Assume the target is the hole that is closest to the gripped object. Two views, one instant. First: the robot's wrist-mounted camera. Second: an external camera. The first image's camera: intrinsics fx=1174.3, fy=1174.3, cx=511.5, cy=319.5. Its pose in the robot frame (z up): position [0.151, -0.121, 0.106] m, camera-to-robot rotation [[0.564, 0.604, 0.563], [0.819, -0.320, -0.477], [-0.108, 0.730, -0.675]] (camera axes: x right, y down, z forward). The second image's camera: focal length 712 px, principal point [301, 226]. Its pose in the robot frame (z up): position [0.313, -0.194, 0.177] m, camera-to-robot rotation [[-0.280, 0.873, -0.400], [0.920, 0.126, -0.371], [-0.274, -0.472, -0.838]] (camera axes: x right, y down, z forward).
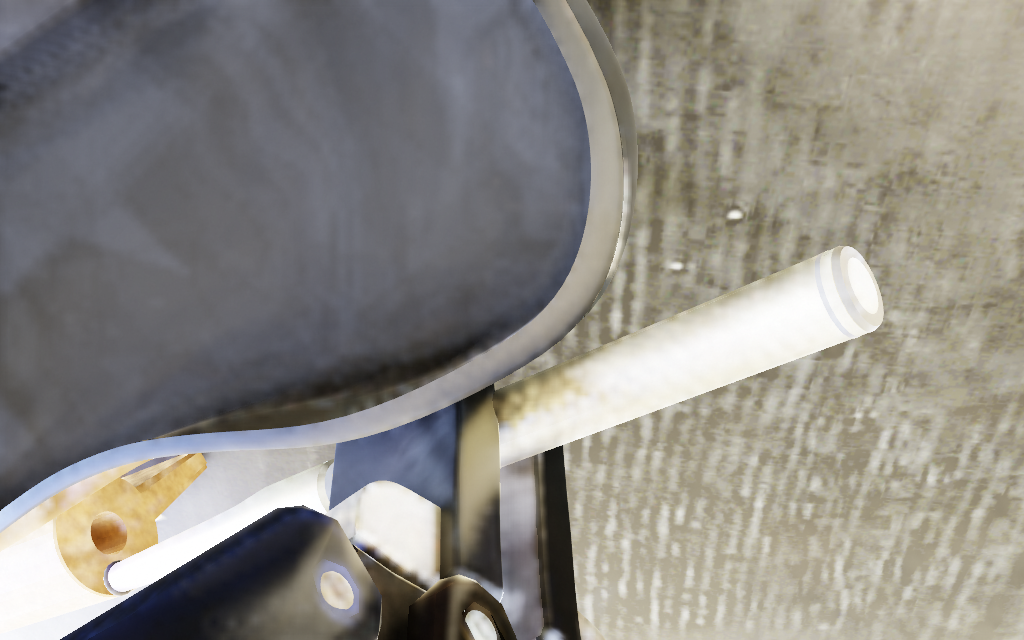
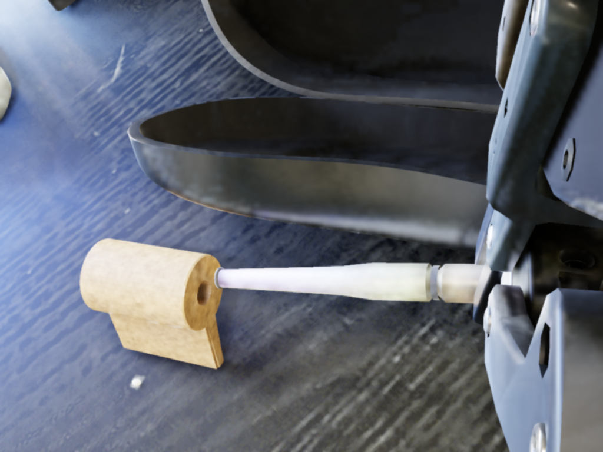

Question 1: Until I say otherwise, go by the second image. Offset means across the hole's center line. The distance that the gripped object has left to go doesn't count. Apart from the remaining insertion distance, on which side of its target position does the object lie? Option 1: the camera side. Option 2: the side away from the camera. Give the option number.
1

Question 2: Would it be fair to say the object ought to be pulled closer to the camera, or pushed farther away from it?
pushed

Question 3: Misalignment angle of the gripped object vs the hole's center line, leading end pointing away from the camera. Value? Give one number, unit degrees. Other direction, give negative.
1

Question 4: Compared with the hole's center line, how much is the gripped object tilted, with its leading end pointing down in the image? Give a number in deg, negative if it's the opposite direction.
7

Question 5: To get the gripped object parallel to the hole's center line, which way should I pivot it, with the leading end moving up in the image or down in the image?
Up

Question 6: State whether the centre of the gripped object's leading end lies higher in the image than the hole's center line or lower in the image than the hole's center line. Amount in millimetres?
4.9 mm higher

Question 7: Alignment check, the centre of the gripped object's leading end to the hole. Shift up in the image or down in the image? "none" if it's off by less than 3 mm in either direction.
Down
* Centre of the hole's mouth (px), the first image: [109, 533]
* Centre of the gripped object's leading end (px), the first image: [118, 578]
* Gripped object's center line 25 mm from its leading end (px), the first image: [204, 545]
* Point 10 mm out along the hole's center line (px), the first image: [145, 520]
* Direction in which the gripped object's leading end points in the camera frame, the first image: [-0.74, 0.34, 0.58]
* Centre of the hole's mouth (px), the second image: [204, 292]
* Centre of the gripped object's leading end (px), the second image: [219, 278]
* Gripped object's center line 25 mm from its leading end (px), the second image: [302, 280]
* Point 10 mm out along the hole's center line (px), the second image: [233, 298]
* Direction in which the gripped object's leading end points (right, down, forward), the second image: [-0.93, 0.01, 0.37]
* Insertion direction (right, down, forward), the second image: [-0.92, -0.13, 0.37]
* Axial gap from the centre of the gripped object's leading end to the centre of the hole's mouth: 10.0 mm
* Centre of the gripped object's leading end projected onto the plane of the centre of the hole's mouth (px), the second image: [188, 272]
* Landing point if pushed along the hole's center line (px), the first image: [81, 590]

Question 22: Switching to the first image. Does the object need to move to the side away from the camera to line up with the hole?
Yes

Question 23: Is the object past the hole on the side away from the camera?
No
